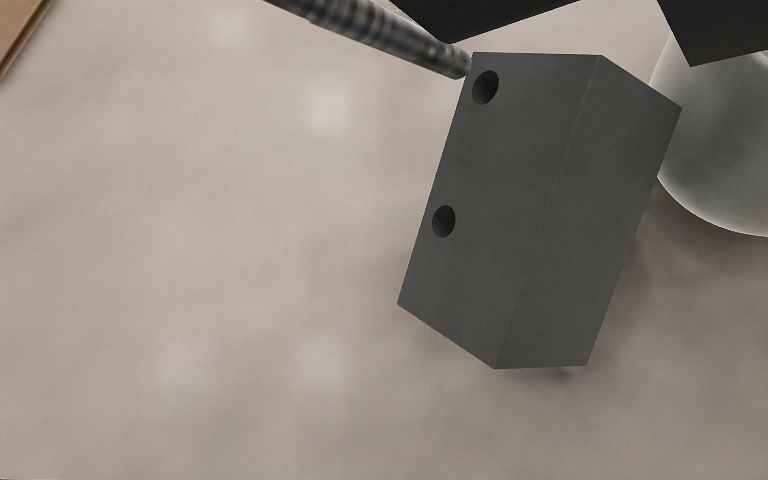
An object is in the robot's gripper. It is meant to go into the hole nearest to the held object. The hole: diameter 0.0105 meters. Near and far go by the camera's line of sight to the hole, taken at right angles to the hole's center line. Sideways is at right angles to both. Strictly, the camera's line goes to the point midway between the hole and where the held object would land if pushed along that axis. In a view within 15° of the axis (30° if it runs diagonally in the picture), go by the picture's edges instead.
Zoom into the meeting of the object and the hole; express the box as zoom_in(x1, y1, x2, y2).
zoom_in(380, 0, 560, 180)
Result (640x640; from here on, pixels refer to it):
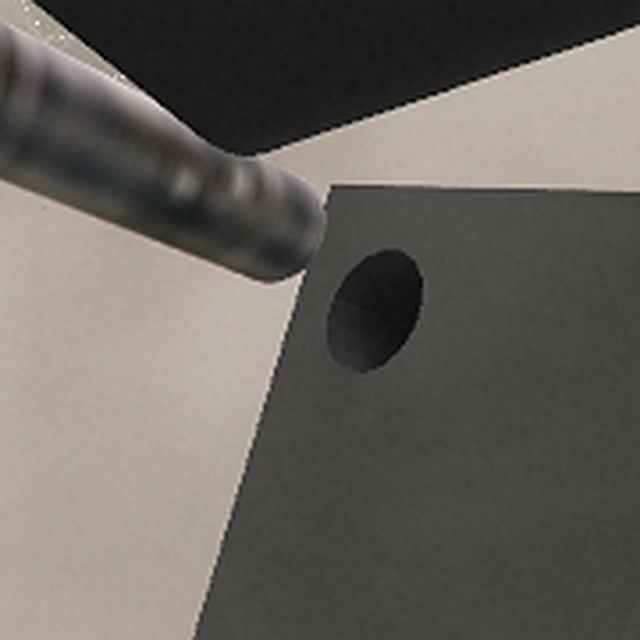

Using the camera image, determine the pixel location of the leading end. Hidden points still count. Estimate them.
[295, 237]

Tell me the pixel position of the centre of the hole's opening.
[373, 311]

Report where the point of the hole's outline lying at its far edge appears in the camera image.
[335, 293]

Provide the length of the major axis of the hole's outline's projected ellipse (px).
133 px

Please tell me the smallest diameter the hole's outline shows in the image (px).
86 px

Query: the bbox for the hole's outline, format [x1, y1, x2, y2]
[326, 249, 422, 372]

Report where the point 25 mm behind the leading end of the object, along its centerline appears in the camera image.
[51, 126]

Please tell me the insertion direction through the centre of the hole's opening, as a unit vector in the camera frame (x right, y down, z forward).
[0.78, 0.13, 0.61]

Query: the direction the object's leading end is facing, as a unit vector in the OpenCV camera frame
[0.80, 0.13, 0.58]

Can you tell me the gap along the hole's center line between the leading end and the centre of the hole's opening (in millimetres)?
11.4 mm

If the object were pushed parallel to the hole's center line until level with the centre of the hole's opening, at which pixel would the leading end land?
[387, 281]

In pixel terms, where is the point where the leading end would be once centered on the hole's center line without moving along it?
[281, 269]

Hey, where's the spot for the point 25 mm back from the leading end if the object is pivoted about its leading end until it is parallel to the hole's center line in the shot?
[60, 124]

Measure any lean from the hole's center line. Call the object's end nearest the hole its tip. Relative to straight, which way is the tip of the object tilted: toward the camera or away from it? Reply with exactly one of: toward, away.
toward

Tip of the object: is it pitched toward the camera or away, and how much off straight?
Toward, 2.3°

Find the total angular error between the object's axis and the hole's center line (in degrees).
2.5 degrees
